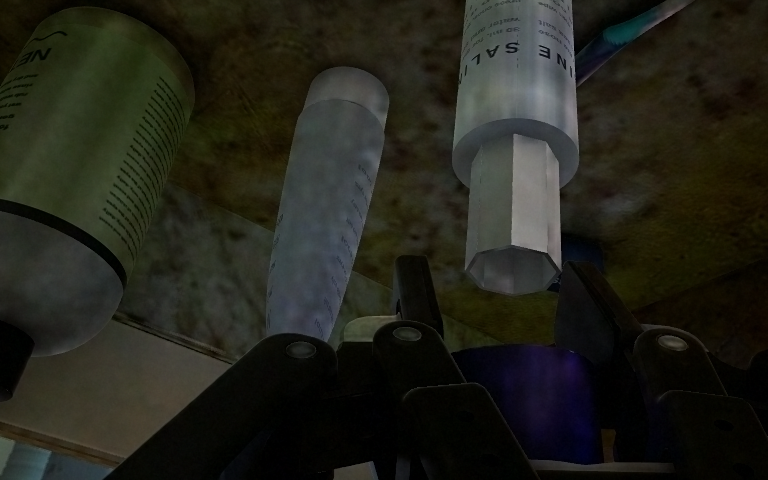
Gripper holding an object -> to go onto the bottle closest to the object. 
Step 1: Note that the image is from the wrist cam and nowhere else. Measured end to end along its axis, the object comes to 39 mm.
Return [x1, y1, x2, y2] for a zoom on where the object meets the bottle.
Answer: [270, 40, 690, 460]
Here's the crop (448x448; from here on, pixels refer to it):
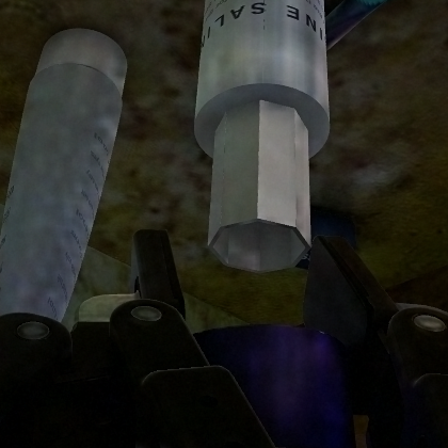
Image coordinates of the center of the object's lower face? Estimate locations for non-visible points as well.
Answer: (253, 354)
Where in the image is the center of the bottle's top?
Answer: (258, 247)
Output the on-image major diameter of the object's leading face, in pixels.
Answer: 181 px
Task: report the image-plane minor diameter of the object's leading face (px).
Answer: 55 px
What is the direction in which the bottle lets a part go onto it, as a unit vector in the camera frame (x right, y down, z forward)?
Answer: [0.12, -0.82, 0.57]
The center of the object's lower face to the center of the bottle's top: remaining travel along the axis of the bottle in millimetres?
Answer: 33 mm
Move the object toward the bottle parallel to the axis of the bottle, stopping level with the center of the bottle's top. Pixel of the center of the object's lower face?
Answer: (256, 217)
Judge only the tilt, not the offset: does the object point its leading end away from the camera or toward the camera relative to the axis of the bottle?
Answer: Toward
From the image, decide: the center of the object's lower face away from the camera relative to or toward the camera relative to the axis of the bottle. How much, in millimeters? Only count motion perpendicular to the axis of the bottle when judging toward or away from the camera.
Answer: Toward, 12 mm
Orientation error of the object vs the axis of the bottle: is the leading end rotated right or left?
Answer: Left
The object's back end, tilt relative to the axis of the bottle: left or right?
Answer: Right
